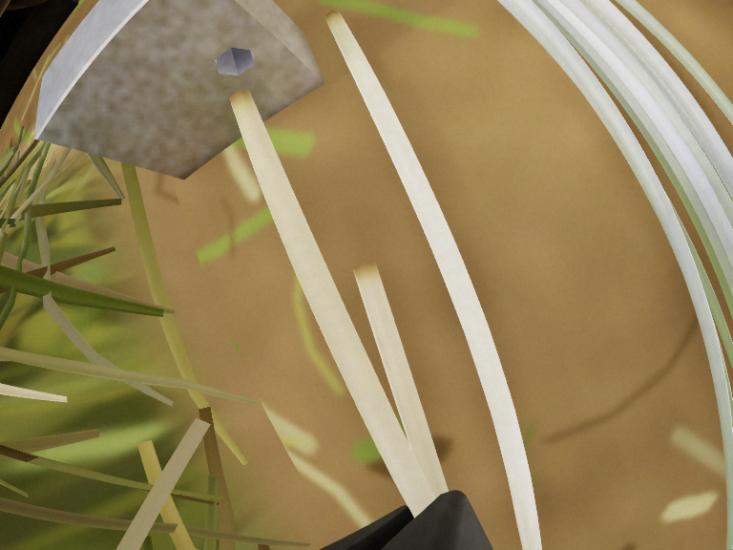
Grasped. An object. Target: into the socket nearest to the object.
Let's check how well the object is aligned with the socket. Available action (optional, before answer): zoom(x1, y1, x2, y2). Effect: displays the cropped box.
zoom(150, 0, 440, 290)
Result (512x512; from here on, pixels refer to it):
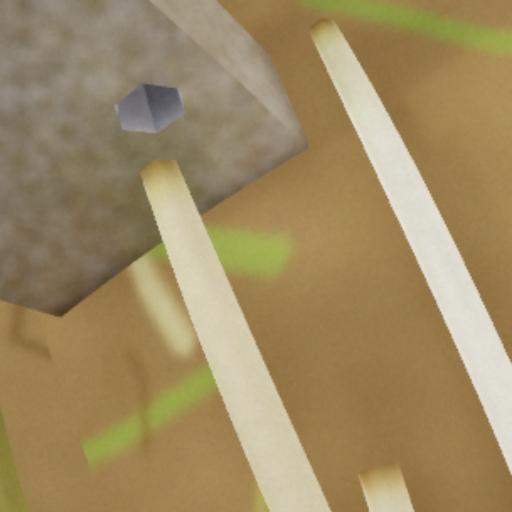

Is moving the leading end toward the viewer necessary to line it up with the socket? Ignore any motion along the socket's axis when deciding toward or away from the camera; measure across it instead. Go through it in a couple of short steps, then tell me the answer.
Leading end at (159, 172), socket at (150, 109)
Gap along the axis ≈ 11.3 mm
Pushed straight in, it lands at (140, 99)
Its miss has a component of 12.7 px toward the viewer
Scale that way ≈ 6.26 px/mm
Offset = 12.7 / 6.26 = 2.0 mm
Final answer: no

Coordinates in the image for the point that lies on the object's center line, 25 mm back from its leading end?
(252, 386)

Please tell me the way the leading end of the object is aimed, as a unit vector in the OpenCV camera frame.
[-0.44, -0.89, 0.11]
